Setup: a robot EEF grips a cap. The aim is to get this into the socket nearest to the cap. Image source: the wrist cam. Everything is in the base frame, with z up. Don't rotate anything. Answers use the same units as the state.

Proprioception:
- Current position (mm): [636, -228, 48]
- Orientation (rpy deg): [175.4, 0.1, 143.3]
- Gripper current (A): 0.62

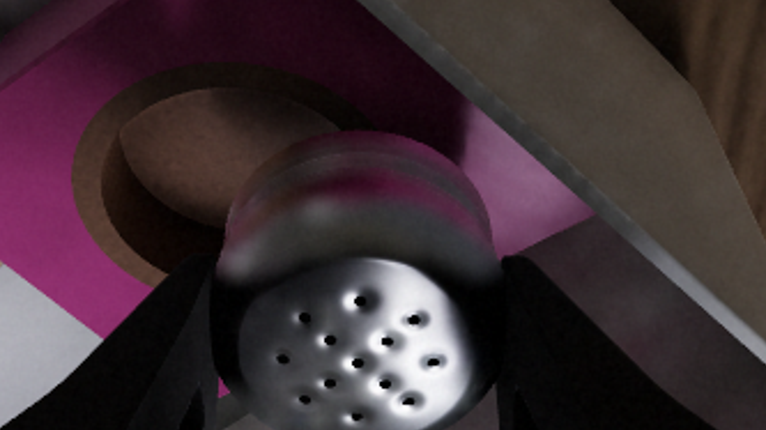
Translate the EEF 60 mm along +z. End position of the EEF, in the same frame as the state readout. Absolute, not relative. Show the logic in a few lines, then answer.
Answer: Now at [636, -228, 48]
Move by [0, 0, 60]
x: 636 + 0 = 636
y: -228 + 0 = -228
z: 48 + 60 = 108
So: [636, -228, 108]
